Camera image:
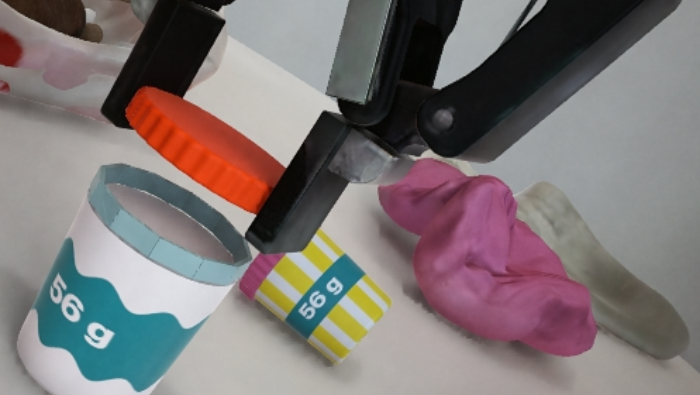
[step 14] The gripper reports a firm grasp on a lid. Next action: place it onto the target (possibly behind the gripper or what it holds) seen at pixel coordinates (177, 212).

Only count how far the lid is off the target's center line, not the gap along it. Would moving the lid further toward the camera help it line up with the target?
Yes
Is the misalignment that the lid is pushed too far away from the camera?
Yes
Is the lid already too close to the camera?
No
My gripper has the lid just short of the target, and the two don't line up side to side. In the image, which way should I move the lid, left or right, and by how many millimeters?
Left, 0.8 mm
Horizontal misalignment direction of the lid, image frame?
right
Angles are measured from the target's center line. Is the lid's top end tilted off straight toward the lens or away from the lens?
Away from the lens, 3 degrees.
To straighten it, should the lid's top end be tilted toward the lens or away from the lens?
Toward the lens, 3 degrees.
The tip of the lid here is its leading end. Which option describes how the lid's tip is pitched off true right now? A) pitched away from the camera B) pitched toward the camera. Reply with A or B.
B
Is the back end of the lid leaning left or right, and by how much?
Right, 2°
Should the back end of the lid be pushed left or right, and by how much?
Left, 2°
